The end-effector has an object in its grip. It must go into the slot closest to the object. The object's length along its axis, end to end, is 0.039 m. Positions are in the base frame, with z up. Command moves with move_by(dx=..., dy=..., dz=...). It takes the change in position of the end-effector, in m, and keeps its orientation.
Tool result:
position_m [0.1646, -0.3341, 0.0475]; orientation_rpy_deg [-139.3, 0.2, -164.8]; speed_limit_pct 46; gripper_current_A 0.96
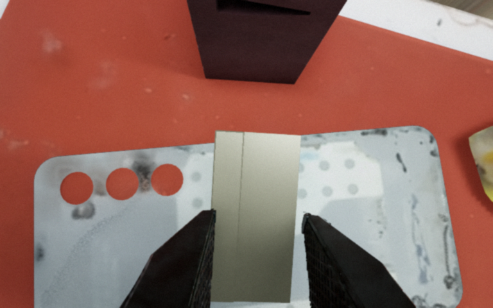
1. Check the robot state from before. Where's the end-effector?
[0.1646, -0.3341, 0.0475]
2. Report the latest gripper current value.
0.96 A
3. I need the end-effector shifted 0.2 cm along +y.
move_by(dx=0.0000, dy=0.0020, dz=0.0000)
